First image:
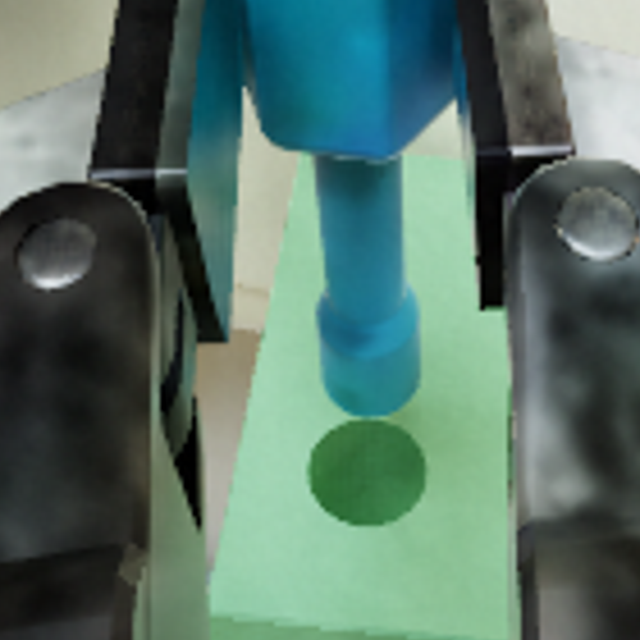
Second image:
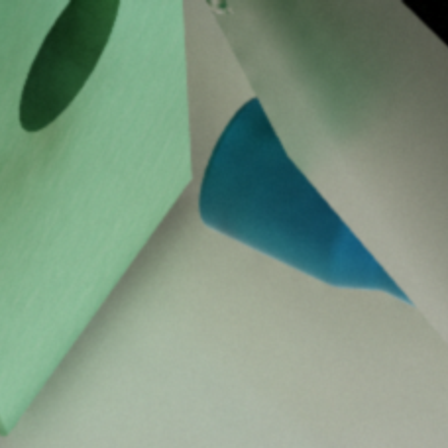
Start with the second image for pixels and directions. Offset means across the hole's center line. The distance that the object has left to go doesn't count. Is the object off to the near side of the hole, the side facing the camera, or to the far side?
far
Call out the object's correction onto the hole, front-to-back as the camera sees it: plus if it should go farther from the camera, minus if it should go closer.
-1.6 mm
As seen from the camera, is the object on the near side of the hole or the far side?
far
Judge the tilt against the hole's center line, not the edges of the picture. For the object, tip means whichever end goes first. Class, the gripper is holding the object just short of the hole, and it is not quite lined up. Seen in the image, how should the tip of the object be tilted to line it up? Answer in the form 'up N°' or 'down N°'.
up 6°
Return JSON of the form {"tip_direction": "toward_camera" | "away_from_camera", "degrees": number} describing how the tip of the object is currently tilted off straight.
{"tip_direction": "away_from_camera", "degrees": 6}
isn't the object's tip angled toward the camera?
no
